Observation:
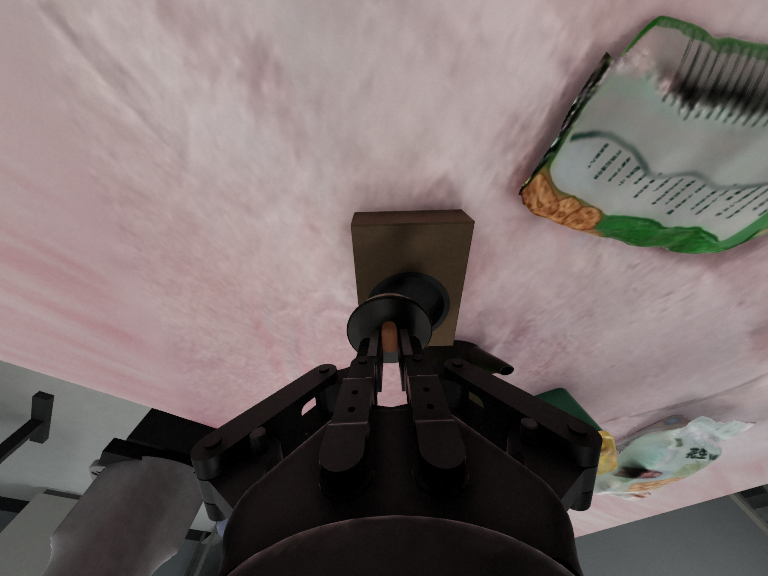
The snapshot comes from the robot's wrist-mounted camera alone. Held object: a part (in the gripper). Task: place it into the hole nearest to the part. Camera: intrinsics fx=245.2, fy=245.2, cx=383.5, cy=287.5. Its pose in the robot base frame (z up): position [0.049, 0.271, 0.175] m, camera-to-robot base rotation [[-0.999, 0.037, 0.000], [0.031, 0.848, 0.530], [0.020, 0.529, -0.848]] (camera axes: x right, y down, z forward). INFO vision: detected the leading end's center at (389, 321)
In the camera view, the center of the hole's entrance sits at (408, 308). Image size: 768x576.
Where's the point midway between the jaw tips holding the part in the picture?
(390, 347)

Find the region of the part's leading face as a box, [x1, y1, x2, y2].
[355, 292, 422, 345]

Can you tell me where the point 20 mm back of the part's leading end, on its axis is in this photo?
(389, 339)

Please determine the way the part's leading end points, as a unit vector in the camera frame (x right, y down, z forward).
[-0.01, -0.50, 0.86]

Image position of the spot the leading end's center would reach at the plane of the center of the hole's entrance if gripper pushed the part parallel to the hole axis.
(387, 301)

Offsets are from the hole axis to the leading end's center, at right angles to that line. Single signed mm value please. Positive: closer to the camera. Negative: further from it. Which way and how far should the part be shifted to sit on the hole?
-9.2

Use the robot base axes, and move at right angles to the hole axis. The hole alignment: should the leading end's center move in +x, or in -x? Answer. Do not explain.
-x

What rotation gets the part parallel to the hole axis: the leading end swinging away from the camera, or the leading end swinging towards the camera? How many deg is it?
Towards, 2 degrees

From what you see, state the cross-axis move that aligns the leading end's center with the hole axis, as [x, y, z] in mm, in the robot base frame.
[-16.6, 7.7, 0.0]

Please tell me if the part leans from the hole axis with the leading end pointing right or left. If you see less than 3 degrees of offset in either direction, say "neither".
neither

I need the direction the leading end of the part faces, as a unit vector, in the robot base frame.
[-0.01, 0.03, -1.00]

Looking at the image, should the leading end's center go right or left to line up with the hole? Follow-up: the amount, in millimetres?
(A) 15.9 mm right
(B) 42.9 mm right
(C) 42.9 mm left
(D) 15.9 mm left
A

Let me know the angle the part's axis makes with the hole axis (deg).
2 degrees
